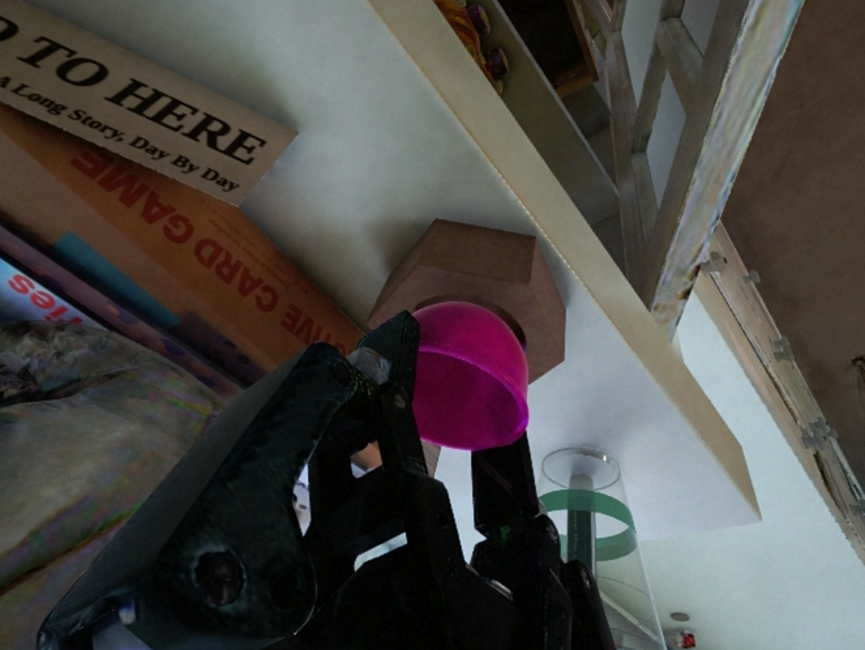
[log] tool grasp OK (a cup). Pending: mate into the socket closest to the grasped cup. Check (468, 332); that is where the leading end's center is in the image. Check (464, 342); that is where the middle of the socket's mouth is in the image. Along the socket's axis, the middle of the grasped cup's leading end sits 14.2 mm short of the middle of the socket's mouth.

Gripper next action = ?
Tilt the cup's back end 4 deg to the right and 4 deg toward the viewer, pivoting on its leading end. Shift the cup 0.8 mm to the left and 21.2 mm away from the viewer. Then push it straight in.
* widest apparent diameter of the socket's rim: 126 px
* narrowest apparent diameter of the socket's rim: 86 px
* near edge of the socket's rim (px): (475, 296)
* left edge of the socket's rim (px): (403, 327)
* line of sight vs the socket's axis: 47 deg
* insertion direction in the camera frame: [0.16, -0.65, 0.74]
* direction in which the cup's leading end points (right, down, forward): [0.24, -0.68, 0.70]
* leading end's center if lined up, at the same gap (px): (458, 366)
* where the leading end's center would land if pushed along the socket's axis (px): (474, 308)
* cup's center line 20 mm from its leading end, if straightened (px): (459, 370)
